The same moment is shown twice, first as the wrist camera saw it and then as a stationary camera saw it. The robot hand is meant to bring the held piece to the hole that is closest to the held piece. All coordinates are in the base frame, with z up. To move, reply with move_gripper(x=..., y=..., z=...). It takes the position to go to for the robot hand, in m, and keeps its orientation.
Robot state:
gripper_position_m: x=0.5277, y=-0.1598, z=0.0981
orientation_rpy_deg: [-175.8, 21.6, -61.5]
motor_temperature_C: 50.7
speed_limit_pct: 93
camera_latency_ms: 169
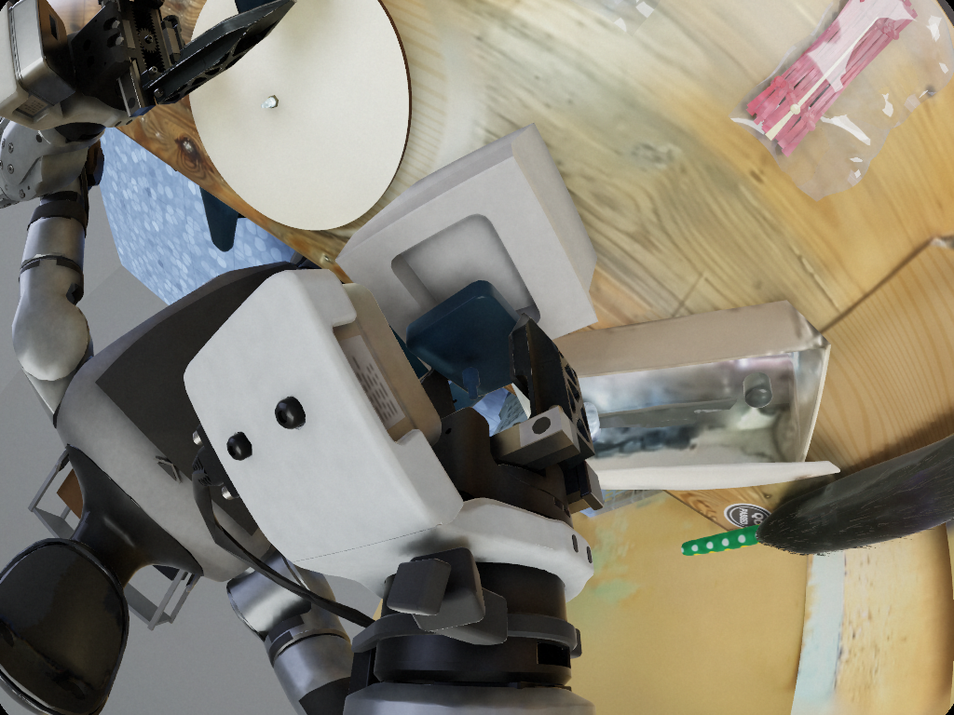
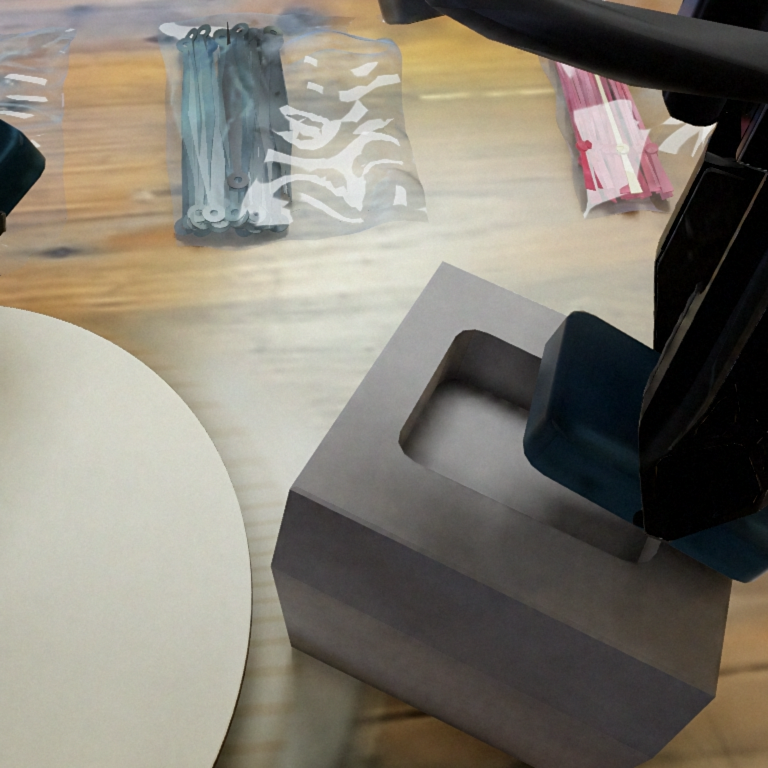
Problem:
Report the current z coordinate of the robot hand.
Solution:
0.0981
